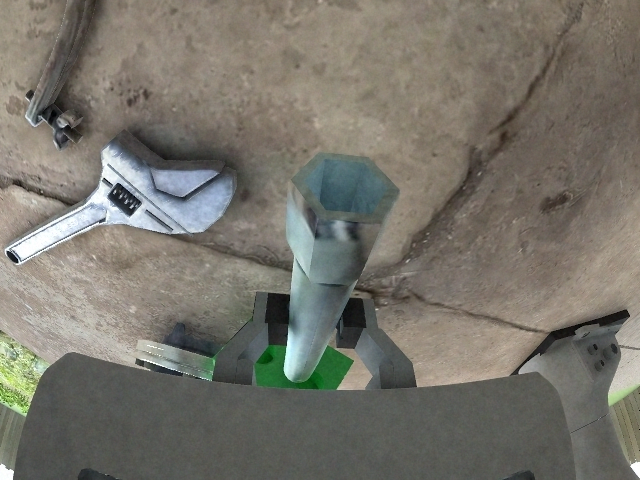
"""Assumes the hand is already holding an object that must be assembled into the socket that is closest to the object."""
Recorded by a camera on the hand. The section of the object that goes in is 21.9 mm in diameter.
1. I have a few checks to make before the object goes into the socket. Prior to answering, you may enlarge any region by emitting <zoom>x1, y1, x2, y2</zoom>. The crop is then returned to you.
<zoom>240, 300, 360, 420</zoom>
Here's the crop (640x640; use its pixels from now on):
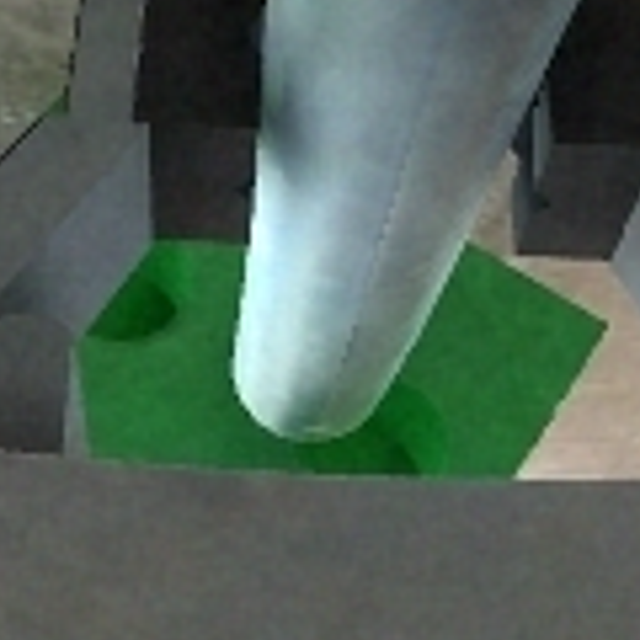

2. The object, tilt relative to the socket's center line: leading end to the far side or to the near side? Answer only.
Far side

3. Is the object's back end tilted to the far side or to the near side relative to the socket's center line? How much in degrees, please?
Near side, 11°

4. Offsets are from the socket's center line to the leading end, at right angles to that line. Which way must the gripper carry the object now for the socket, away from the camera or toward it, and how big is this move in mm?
Toward the camera, 1.4 mm.

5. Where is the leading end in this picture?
(309, 368)

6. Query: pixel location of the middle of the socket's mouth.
(372, 442)

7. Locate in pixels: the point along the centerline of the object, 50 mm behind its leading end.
(335, 274)

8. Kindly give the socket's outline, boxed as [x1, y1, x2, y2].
[294, 373, 448, 513]

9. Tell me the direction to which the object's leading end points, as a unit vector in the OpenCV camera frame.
[-0.12, 0.59, 0.80]

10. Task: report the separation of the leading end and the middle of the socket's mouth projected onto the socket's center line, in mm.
14.3 mm

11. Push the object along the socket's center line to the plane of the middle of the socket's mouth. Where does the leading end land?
(297, 405)
